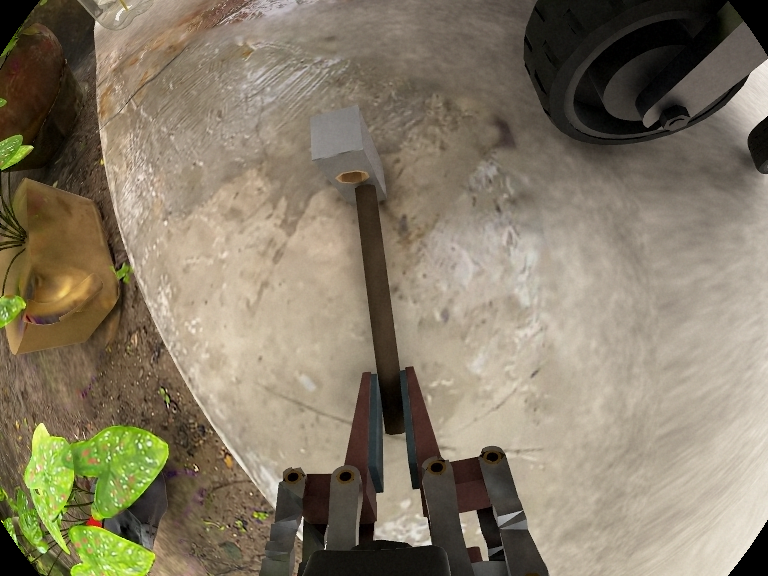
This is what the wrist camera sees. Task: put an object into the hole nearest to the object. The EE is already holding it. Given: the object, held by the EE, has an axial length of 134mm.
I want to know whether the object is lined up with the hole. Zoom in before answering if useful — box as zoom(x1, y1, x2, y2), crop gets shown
zoom(310, 160, 410, 260)
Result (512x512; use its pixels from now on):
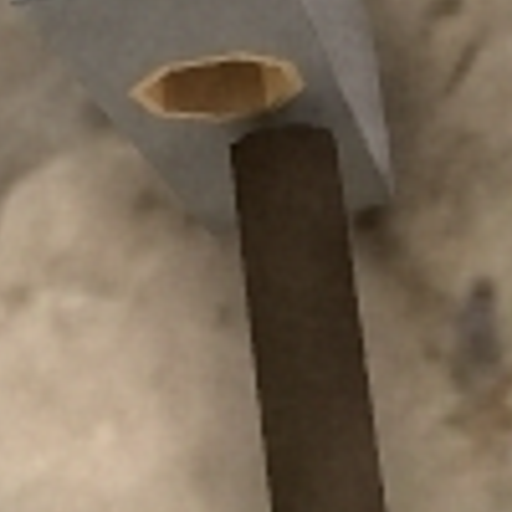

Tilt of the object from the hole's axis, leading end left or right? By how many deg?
0 degrees

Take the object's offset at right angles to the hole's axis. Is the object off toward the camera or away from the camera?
away from the camera

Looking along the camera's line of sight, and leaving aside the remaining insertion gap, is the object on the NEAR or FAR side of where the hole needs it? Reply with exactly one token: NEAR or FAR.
FAR

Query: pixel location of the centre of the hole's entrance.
[217, 89]

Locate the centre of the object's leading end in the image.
[283, 143]

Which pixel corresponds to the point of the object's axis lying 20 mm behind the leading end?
[304, 315]

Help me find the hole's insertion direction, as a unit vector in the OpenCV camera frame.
[-0.12, -0.99, 0.09]

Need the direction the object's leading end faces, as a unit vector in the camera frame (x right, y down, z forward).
[-0.13, -0.99, 0.09]

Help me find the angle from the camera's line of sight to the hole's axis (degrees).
64

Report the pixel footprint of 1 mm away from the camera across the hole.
4.2

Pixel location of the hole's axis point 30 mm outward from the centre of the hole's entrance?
[247, 361]

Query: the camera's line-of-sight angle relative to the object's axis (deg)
66

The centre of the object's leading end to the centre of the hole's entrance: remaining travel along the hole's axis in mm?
3.1 mm

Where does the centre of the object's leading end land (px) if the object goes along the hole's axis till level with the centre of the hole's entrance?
[280, 118]

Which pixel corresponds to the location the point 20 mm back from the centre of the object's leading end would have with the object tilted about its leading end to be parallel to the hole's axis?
[304, 315]
